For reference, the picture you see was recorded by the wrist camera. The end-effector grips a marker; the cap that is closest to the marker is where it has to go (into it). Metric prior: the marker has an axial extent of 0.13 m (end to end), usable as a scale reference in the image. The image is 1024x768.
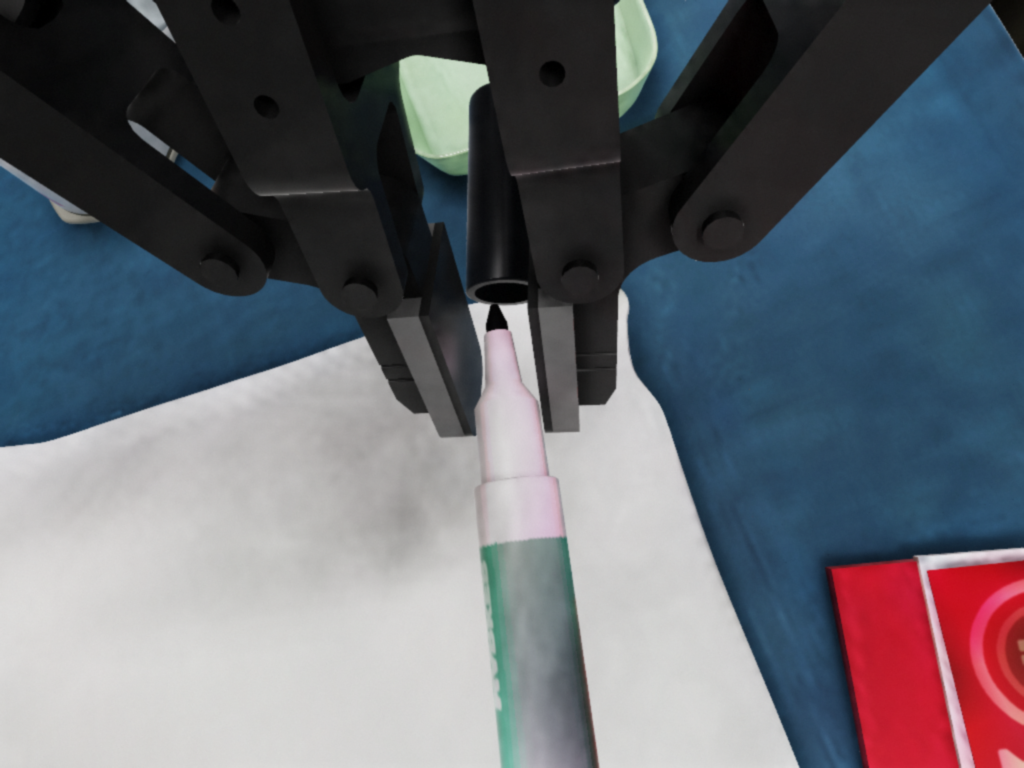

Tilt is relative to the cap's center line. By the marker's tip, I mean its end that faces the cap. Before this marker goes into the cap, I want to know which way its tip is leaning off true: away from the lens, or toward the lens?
Away from the lens
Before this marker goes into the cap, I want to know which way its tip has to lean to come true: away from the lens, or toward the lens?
Toward the lens
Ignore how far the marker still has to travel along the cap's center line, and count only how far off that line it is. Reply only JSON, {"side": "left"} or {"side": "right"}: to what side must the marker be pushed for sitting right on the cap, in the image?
{"side": "right"}
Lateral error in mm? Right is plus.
-2.2 mm
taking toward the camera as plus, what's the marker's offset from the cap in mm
+6.0 mm
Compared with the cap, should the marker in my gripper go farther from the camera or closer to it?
It should go farther from the camera.
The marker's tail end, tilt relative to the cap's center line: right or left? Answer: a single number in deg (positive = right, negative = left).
6
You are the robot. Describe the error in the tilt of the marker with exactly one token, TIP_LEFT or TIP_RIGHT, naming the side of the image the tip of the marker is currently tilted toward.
TIP_LEFT
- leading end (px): (494, 305)
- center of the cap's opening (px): (505, 293)
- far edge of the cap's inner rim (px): (505, 303)
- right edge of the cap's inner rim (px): (536, 293)
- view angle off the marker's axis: 65°
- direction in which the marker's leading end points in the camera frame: [-0.12, -0.94, 0.31]
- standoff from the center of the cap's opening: 4.5 mm
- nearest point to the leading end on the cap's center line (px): (505, 315)
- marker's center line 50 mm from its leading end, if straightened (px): (498, 580)
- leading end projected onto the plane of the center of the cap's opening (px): (494, 283)
